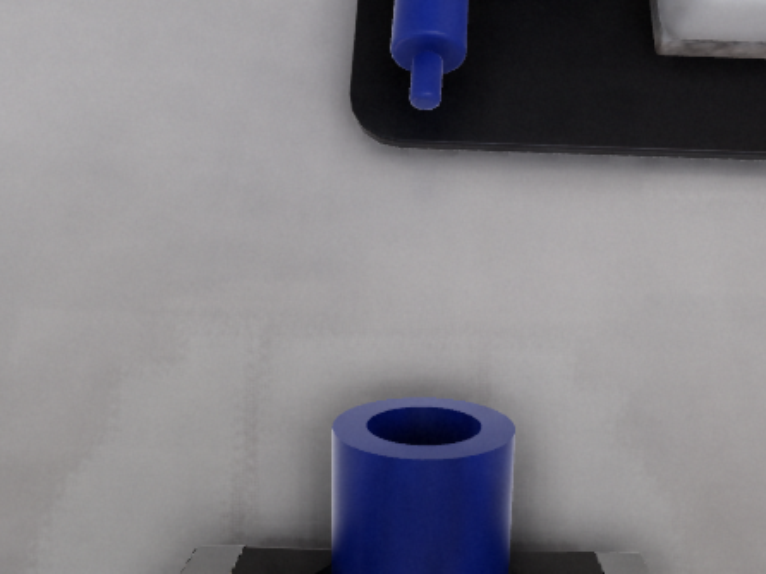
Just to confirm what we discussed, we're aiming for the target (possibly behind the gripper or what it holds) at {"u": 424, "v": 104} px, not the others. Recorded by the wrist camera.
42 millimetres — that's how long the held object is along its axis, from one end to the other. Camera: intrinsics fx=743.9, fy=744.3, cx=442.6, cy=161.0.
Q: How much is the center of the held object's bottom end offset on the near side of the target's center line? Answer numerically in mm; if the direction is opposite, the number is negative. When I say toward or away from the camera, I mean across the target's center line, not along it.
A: 8.3
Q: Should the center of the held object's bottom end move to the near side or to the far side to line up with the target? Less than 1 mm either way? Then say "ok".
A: Far side
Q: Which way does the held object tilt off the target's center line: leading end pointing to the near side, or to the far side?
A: Near side
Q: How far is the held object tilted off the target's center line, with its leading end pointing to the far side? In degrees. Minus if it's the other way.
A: -24.6
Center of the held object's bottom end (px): [424, 424]
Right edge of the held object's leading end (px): [515, 426]
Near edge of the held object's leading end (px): [424, 459]
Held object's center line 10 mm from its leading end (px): [421, 521]
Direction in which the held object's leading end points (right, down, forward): [0.02, -1.00, 0.02]
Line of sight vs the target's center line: 60.0 deg
